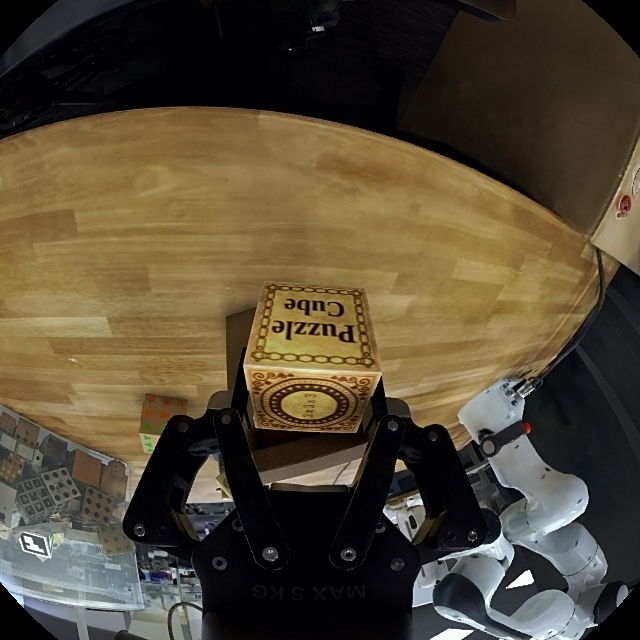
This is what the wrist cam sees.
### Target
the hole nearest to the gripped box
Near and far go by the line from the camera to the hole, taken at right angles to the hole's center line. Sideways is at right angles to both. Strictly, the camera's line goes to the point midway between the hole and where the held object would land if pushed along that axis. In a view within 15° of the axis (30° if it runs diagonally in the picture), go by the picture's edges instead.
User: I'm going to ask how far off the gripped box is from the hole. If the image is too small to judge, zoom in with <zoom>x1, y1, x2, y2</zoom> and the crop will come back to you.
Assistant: <zoom>180, 200, 460, 480</zoom>
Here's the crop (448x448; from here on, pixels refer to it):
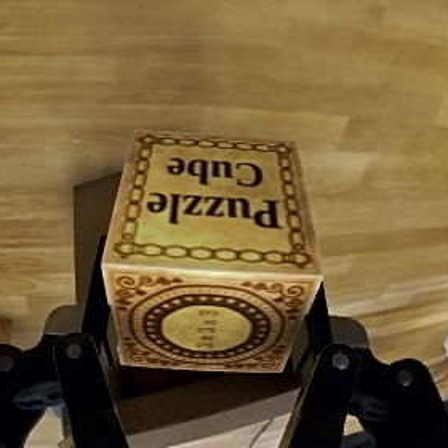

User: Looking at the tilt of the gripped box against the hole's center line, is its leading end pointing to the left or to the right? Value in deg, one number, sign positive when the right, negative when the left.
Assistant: -15.4

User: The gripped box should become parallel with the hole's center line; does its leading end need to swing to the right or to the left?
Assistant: Right

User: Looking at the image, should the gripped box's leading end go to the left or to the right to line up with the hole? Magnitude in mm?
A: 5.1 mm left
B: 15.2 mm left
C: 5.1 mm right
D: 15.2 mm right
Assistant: B

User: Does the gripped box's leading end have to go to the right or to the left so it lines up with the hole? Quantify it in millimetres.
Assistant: 15.2 mm left

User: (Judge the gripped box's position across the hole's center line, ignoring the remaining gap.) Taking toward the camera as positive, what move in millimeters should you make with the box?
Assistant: -7.5 mm

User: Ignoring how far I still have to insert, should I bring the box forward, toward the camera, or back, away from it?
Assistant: I should bring it back.

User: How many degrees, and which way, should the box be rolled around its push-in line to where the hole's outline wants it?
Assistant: 13.9° counterclockwise.

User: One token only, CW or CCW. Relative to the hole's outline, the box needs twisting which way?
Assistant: CCW

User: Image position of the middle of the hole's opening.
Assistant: (169, 317)

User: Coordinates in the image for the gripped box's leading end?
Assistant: (203, 301)

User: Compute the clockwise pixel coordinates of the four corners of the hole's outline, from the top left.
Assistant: (97, 278), (220, 241), (260, 362), (110, 403)

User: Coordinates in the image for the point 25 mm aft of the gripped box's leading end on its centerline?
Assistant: (207, 261)

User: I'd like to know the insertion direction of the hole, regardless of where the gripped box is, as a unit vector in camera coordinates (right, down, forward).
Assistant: [0.18, 0.69, 0.70]

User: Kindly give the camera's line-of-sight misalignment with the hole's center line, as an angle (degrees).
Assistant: 33.0

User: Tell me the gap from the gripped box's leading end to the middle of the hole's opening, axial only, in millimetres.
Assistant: 11.2

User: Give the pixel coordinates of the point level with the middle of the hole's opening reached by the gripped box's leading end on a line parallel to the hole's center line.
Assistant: (209, 315)

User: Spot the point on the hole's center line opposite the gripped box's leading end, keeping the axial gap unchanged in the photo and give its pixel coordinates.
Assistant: (161, 304)

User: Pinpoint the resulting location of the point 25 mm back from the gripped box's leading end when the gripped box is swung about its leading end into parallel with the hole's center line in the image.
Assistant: (188, 265)
